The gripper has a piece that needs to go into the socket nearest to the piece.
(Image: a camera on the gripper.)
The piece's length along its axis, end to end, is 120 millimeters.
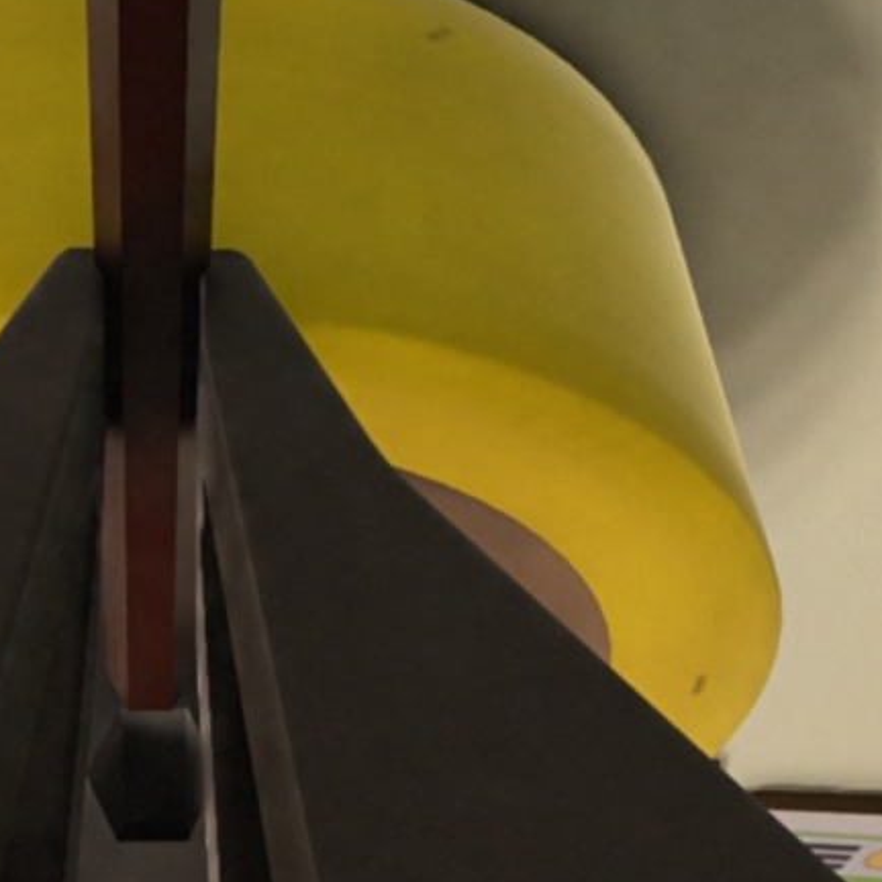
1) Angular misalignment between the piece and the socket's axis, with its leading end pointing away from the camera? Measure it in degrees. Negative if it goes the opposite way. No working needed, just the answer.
1
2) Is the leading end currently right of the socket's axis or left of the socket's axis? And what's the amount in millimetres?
0.1 mm left
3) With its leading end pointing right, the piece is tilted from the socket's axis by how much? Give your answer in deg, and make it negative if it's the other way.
-1
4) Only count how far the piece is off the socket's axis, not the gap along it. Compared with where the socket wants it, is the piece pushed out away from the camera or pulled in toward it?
Pushed out
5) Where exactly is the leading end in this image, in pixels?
(150, 672)
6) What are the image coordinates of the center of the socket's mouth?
(153, 772)
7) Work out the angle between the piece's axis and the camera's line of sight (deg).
24
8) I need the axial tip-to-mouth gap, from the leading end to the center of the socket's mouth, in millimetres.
7.9
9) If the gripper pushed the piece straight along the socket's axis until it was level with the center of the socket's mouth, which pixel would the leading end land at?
(151, 714)
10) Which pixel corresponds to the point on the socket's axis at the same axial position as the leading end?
(152, 731)
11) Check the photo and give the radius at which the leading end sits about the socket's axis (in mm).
5.0
